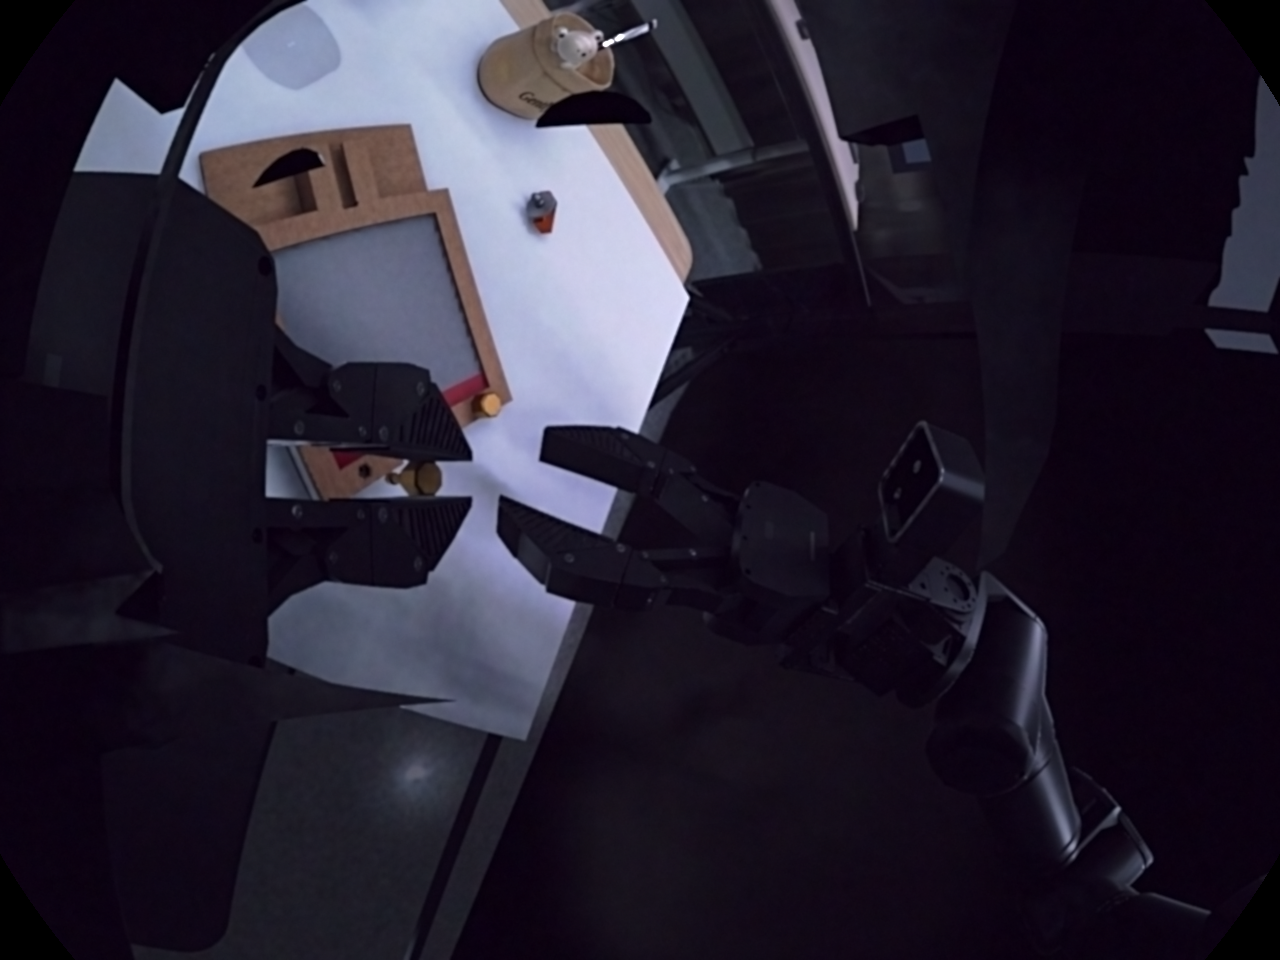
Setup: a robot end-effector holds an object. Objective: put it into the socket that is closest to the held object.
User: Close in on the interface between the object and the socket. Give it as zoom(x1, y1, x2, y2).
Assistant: zoom(320, 430, 420, 530)
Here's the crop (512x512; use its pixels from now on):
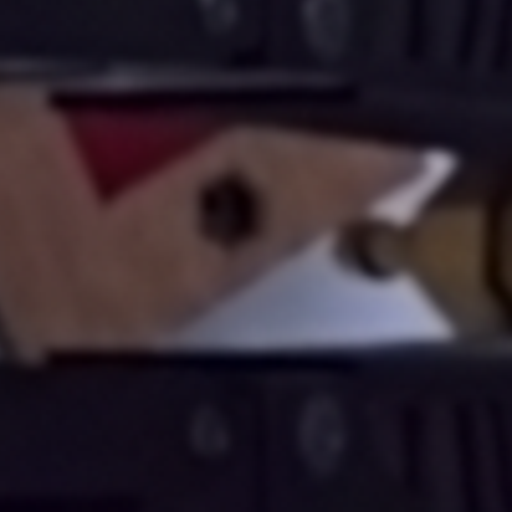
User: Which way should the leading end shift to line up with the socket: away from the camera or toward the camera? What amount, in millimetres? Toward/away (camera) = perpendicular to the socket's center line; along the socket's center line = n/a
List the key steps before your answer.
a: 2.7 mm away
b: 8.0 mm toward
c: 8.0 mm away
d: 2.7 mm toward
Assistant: Leading end at (339, 250), socket at (231, 214)
Gap along the axis ≈ 30.0 mm
Pushed straight in, it lands at (207, 242)
Its miss has a component of 23.3 px toward the camera
Scale that way ≈ 8.48 px/mm
Offset = 23.3 / 8.48 = 2.7 mm
=> a
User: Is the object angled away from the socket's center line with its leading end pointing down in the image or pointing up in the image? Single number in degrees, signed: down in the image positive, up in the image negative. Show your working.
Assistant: Leading end at (339, 250)
20 mm back along its center line: (455, 249)
If it were straight, that would be at (444, 256)
The difference has a component of 7.6 px up in the image
At about 11.56 px/mm, that's 7.6 / 11.56 = 0.7 mm
Its back end leans asin(0.7 / 20) = 2° that way, so its leading end points down in the image
=> +2
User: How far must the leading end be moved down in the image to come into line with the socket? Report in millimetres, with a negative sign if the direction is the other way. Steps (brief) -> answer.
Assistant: Leading end at (339, 250), socket at (231, 214)
Gap along the axis ≈ 30.0 mm
Pushed straight in, it lands at (207, 242)
Its miss has a component of 29.5 px down in the image
Scale that way ≈ 9.86 px/mm
Offset = 29.5 / 9.86 = 3.0 mm
=> -3.0
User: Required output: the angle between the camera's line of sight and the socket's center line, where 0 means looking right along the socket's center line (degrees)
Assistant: 26°
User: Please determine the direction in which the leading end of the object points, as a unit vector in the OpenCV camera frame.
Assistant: [-0.86, 0.00, 0.50]
